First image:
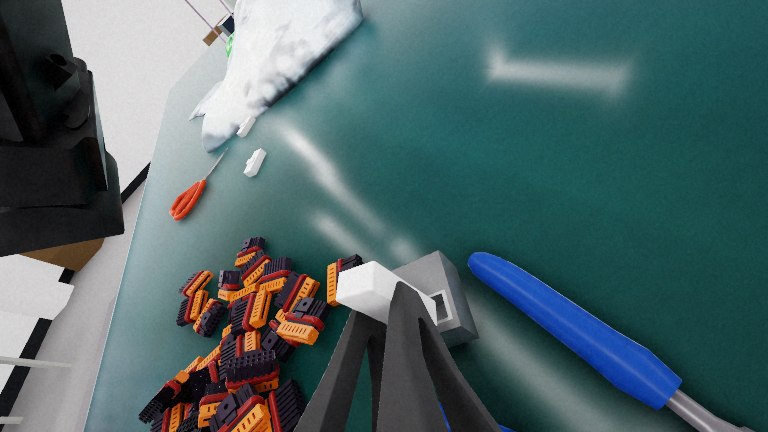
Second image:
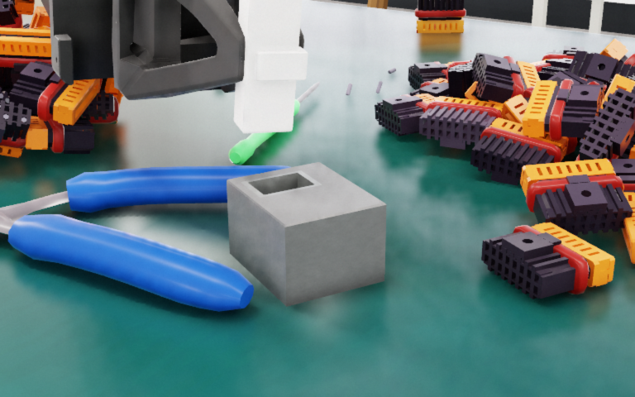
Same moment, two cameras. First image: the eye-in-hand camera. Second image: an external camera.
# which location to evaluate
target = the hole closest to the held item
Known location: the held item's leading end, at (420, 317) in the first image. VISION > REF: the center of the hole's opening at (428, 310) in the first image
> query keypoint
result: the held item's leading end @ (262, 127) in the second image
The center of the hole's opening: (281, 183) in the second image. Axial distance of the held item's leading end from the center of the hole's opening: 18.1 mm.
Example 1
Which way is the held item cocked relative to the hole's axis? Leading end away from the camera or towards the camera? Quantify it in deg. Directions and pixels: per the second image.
1.4° away

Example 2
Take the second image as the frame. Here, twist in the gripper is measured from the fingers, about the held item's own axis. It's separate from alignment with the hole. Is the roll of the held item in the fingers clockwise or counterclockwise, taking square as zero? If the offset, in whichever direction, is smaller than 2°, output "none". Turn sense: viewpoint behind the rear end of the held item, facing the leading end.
clockwise

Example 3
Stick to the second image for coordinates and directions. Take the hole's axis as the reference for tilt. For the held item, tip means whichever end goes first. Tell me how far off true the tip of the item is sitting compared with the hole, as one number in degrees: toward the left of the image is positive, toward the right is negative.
4.8°

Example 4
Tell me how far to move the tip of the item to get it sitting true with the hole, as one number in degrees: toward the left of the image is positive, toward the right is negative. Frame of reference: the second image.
-4.8°

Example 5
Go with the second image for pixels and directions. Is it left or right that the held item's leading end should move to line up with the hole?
right

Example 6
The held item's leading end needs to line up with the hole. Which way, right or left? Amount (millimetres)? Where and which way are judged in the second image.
6 mm right

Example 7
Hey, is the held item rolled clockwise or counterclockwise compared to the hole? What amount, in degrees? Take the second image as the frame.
8.7° clockwise

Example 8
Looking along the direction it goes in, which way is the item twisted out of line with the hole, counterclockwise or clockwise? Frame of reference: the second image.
It's twisted 8.7° clockwise out of line.

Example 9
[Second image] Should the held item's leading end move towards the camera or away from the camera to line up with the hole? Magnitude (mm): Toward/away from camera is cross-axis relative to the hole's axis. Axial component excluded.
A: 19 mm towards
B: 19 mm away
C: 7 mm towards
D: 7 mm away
C

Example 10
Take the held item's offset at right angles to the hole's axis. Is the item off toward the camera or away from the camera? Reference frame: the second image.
away from the camera
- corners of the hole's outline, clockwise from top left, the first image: (410, 304), (441, 293), (448, 317), (415, 328)
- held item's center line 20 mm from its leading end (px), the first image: (396, 304)
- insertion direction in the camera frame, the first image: [0.54, 0.49, 0.68]
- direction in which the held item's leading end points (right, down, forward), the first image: [0.60, 0.51, 0.62]
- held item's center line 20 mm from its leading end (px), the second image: (266, 71)
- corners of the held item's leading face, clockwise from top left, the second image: (233, 123), (282, 121), (292, 132), (242, 134)
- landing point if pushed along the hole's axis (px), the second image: (264, 176)
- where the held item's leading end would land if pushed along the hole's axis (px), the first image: (436, 326)
